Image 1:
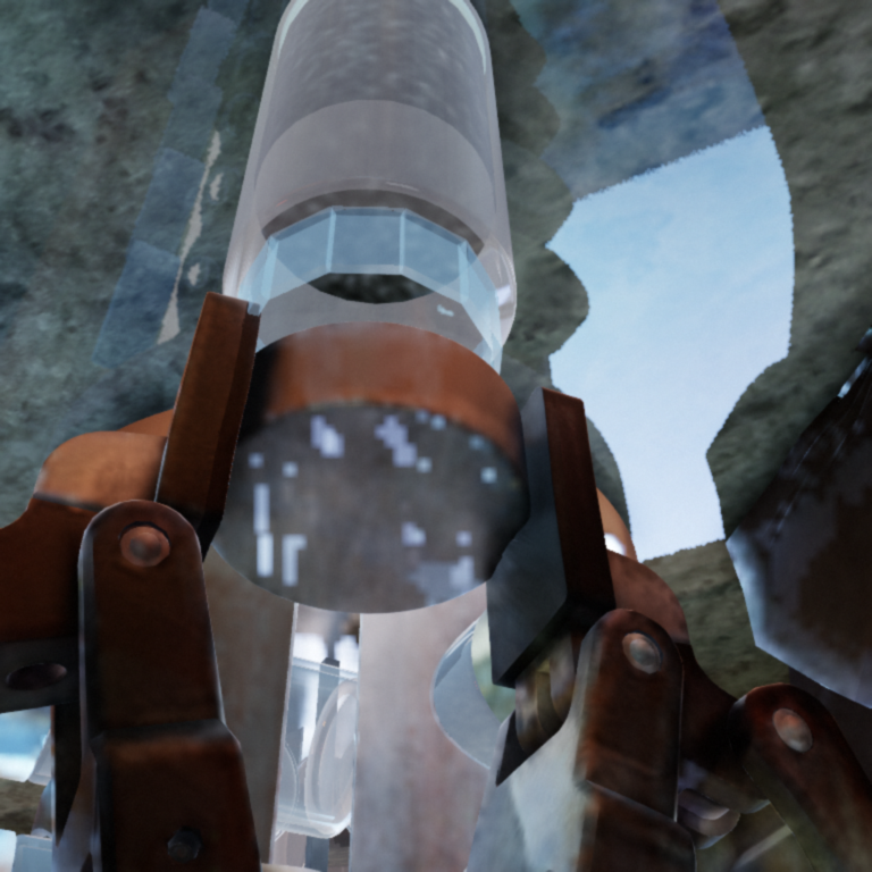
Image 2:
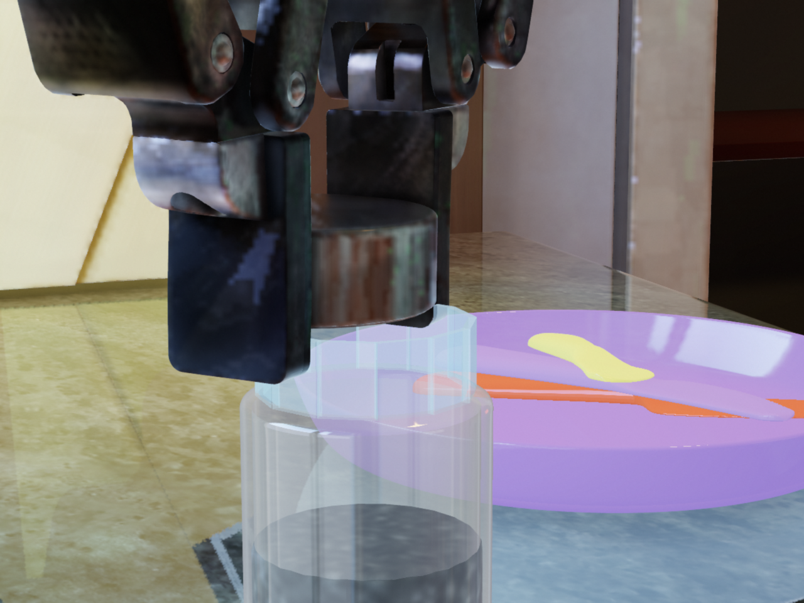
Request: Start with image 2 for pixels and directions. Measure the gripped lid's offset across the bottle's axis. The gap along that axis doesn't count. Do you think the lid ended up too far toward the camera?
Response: No

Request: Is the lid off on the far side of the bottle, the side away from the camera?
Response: Yes

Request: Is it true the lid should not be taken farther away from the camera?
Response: Yes

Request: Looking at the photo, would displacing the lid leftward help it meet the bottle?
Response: No
